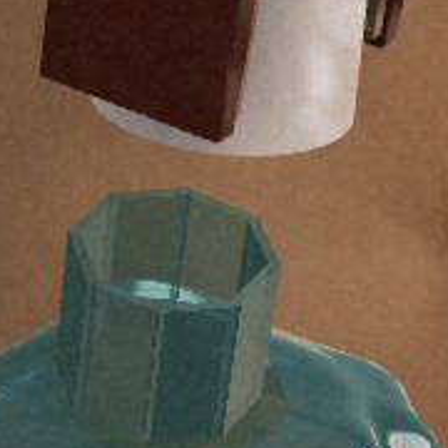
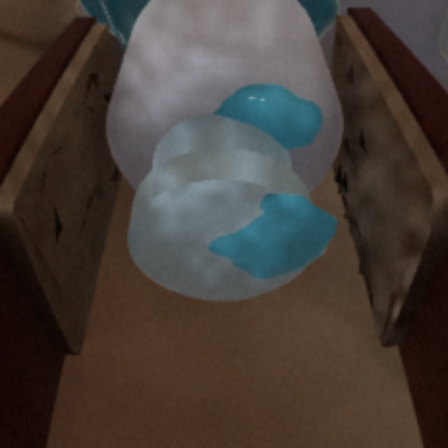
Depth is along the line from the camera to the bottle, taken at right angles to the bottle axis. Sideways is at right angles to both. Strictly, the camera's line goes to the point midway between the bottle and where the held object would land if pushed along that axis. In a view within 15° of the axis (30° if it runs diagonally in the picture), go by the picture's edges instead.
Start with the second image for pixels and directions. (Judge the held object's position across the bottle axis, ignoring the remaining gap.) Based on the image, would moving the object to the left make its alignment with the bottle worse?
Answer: Yes
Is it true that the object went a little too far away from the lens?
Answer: No
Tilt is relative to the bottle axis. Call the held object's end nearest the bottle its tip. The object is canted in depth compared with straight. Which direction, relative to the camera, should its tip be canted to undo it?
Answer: Away from the camera
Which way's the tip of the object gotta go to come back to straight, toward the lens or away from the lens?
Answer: Away
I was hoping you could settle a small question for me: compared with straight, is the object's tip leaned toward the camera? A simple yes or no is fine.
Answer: Yes
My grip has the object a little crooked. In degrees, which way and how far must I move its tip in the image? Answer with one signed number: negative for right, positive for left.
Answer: 12°
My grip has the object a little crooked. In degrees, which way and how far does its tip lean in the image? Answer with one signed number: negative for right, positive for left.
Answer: -12°
